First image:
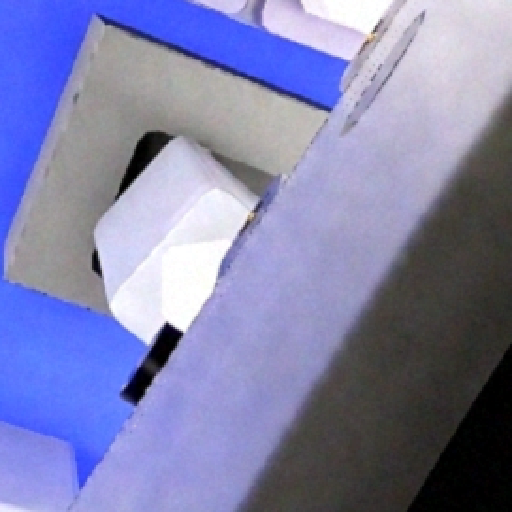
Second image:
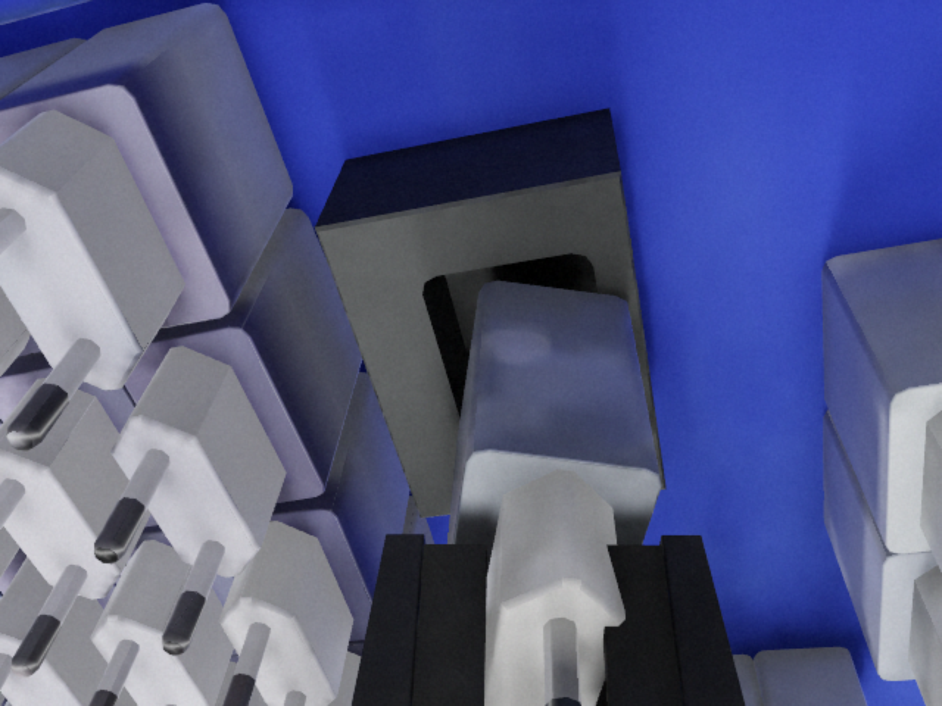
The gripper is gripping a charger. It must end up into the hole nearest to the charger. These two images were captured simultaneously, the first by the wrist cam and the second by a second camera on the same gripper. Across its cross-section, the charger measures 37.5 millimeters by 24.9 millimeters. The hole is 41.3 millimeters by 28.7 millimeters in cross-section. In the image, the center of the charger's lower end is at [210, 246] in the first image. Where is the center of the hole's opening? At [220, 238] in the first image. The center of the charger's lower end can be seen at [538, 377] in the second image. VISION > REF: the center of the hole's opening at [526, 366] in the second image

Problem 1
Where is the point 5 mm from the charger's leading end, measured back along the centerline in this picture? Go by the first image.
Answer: [214, 254]
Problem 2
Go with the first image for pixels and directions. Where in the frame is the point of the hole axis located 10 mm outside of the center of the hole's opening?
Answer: [229, 252]
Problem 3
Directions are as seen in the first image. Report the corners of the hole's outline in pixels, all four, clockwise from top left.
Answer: [144, 125], [351, 204], [291, 345], [85, 272]
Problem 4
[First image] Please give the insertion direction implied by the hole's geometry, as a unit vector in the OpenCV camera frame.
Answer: [-0.15, -0.18, 0.97]
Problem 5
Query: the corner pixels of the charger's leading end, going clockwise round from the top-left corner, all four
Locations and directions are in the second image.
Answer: [481, 275], [632, 295], [587, 466], [455, 449]
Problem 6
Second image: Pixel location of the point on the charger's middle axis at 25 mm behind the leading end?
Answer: [540, 475]
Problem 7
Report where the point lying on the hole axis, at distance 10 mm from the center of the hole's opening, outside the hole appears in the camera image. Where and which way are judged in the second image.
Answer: [525, 401]
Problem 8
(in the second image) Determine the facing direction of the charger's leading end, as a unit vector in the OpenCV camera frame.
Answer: [0.05, -0.57, 0.82]
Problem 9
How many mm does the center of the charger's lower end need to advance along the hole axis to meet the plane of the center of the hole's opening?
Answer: 1.9 mm
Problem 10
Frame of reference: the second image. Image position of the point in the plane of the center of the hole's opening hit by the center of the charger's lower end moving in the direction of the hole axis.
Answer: [538, 371]
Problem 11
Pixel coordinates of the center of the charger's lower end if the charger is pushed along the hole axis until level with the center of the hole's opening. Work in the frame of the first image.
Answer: [209, 244]
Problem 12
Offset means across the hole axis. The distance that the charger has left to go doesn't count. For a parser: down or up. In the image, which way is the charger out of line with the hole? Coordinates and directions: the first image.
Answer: down
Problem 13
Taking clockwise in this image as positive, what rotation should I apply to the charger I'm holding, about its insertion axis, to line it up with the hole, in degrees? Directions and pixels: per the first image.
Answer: -20°
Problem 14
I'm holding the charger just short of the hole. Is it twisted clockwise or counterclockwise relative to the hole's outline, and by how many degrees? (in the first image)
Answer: Clockwise, 20 degrees.
